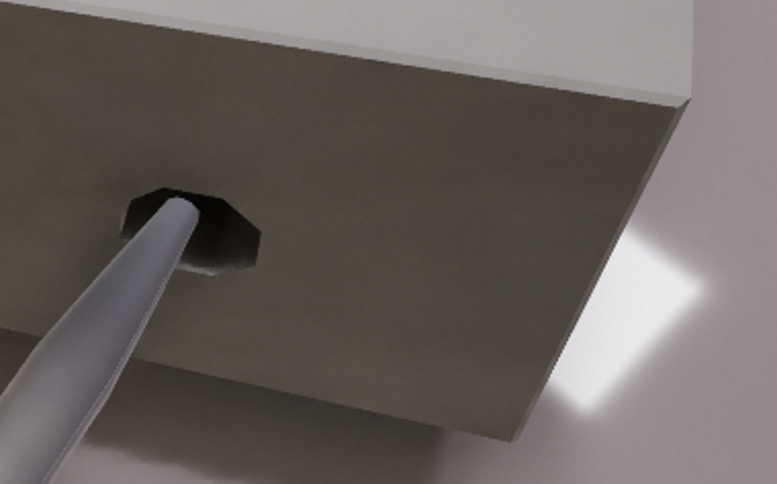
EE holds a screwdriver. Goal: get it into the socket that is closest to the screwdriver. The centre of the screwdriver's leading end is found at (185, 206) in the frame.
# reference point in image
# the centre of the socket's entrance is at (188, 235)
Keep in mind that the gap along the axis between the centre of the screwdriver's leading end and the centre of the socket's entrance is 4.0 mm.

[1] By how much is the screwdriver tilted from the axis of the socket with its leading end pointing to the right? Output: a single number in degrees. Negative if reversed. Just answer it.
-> +16

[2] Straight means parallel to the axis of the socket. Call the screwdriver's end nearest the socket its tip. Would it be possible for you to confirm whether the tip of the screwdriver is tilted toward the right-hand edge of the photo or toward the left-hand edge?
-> It is tilted toward the right-hand edge.

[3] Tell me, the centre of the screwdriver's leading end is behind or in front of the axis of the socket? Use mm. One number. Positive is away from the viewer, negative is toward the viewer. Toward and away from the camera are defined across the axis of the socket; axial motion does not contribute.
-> -9.4

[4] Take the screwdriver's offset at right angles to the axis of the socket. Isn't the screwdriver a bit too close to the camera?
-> Yes
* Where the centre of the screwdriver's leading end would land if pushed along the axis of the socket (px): (195, 167)
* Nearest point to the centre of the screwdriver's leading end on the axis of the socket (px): (178, 272)
